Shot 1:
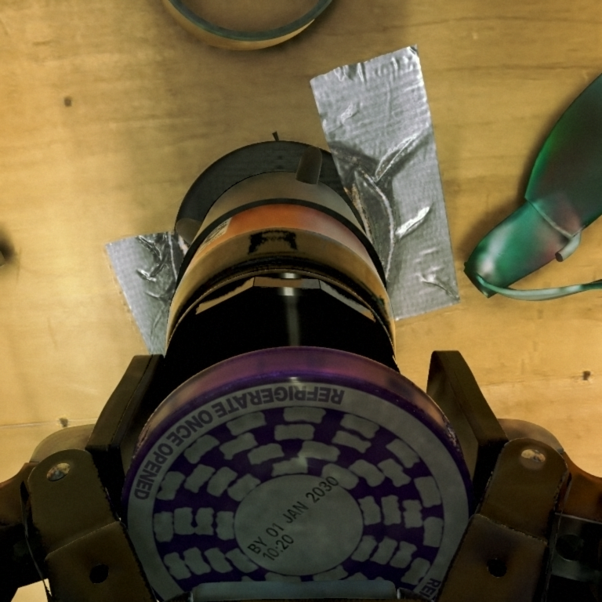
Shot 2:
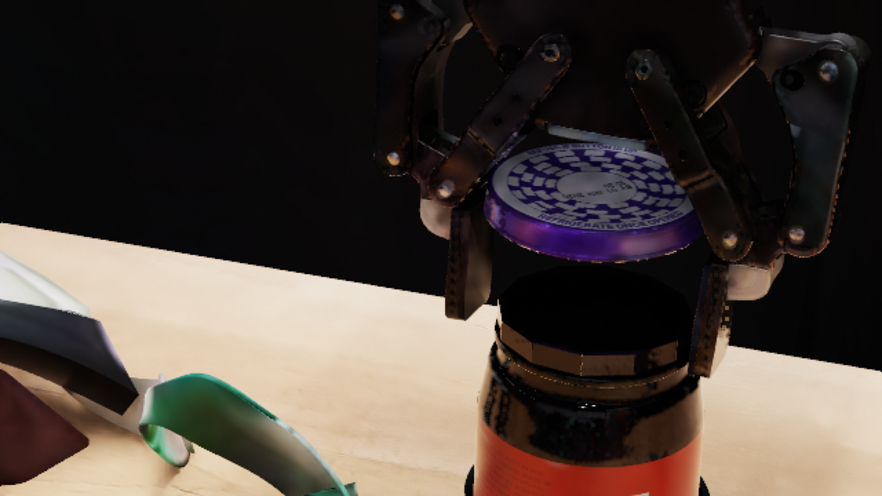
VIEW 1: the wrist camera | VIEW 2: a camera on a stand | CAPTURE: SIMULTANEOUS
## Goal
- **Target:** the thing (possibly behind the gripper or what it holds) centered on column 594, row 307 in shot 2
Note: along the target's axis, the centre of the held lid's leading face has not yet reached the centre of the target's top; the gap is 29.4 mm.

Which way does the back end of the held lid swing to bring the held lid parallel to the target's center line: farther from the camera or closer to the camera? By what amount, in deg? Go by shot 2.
1.2 degrees farther
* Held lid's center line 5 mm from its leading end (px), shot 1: (298, 514)
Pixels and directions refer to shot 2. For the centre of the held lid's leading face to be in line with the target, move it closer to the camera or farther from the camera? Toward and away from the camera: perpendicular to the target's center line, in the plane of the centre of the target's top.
Closer
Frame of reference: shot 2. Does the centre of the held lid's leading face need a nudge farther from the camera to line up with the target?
No
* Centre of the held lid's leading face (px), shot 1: (298, 496)
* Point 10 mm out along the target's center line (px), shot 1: (282, 420)
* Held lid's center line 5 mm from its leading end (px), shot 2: (595, 196)
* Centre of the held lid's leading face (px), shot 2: (594, 211)
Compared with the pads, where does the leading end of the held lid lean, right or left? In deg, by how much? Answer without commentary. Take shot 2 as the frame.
0.1 degrees right
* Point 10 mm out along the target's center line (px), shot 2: (596, 278)
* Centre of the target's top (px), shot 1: (282, 397)
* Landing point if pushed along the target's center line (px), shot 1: (295, 413)
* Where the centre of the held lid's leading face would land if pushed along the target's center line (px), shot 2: (589, 298)
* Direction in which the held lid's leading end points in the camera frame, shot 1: [-0.01, -0.34, 0.94]
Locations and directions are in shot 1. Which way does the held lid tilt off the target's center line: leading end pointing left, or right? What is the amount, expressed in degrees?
0.8 degrees right
